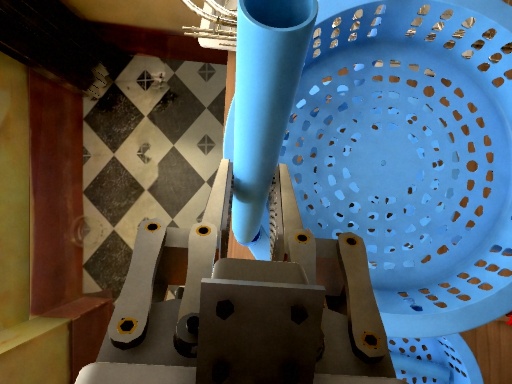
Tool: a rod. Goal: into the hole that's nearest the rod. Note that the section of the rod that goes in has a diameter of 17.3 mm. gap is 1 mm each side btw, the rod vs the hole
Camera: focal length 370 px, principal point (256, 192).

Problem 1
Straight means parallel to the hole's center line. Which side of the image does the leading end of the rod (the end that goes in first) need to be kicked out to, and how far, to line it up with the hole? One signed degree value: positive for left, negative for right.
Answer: -9°

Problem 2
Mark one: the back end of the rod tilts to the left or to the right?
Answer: right

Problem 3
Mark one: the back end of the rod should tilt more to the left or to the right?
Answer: left

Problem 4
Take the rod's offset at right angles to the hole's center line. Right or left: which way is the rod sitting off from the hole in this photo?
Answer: left

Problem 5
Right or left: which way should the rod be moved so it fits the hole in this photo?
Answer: right

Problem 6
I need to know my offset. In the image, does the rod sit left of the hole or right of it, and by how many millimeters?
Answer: Left of it, 2.2 mm

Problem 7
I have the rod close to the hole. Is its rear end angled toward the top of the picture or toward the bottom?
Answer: Top

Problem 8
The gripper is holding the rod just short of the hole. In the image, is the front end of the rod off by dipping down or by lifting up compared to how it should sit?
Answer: down
